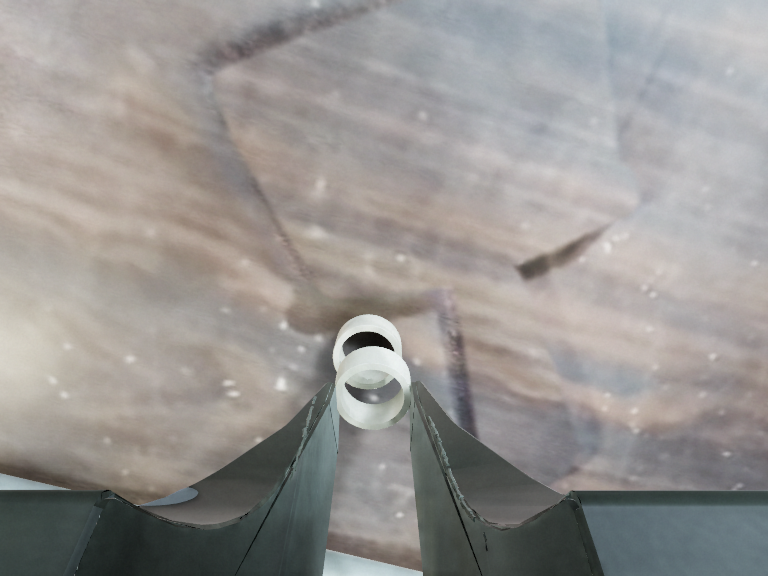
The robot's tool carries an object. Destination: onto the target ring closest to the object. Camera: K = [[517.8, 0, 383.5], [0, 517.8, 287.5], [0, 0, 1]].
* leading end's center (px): (373, 378)
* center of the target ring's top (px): (367, 357)
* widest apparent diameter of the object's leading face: 74 px
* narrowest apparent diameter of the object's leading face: 64 px
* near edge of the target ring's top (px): (370, 324)
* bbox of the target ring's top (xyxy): [332, 324, 401, 389]
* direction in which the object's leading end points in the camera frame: [0.01, -0.36, 0.93]
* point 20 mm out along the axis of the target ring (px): (364, 386)
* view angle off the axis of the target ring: 22°
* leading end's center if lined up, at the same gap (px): (366, 370)
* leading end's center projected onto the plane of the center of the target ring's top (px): (374, 365)
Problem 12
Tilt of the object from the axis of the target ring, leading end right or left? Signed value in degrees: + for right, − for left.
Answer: -1
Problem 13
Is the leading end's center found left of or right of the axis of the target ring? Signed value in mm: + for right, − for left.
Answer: 2.3
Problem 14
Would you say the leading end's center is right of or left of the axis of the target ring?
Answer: right
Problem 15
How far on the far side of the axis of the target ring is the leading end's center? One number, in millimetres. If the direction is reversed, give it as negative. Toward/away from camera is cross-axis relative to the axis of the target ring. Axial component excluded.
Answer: 2.3
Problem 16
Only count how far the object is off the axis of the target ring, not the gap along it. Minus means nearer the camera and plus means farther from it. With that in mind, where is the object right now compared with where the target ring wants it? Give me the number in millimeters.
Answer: +2.3 mm
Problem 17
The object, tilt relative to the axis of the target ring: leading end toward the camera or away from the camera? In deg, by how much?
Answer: toward, 6°
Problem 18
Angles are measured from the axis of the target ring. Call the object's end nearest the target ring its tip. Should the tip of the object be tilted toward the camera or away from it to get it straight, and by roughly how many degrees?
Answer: Away from the camera, 6°
